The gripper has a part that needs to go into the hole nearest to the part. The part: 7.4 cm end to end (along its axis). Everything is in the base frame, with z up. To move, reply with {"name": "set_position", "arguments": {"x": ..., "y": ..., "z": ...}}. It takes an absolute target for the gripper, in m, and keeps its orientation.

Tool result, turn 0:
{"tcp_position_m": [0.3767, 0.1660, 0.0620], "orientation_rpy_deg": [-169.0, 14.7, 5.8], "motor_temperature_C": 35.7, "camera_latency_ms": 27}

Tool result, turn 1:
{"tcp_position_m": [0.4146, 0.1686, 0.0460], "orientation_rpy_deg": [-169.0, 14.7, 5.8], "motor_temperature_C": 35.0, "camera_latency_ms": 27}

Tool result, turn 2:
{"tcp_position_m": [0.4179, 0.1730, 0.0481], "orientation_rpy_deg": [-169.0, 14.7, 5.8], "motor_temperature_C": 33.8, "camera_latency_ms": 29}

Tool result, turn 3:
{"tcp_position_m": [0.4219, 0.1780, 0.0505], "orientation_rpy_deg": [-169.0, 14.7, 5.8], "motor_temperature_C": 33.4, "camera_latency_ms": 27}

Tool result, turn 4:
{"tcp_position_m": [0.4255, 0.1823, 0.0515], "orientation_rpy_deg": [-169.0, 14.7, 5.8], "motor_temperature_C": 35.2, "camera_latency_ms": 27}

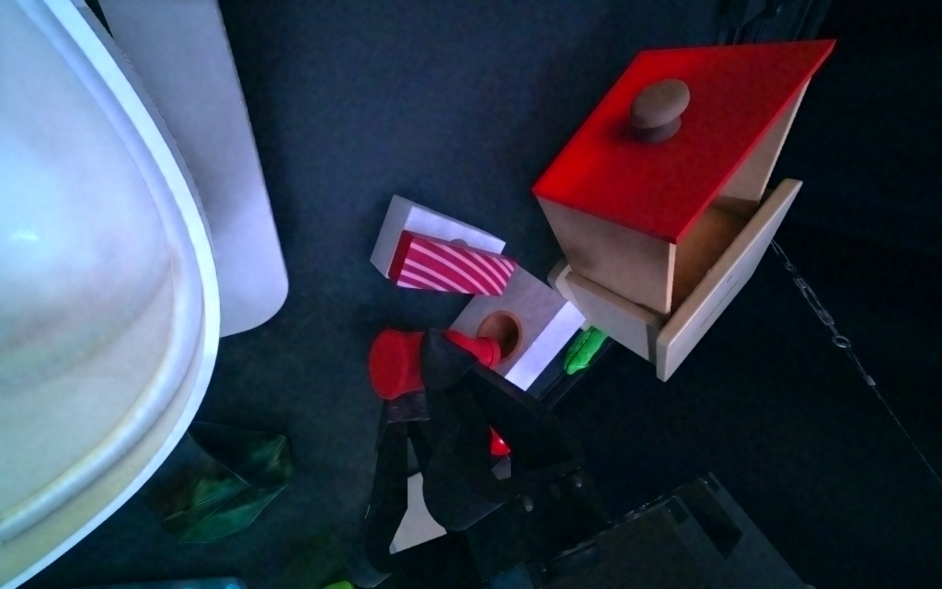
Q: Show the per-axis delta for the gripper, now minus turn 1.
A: [0.0109, 0.0137, 0.0055]

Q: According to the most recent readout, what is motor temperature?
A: 35.2 C
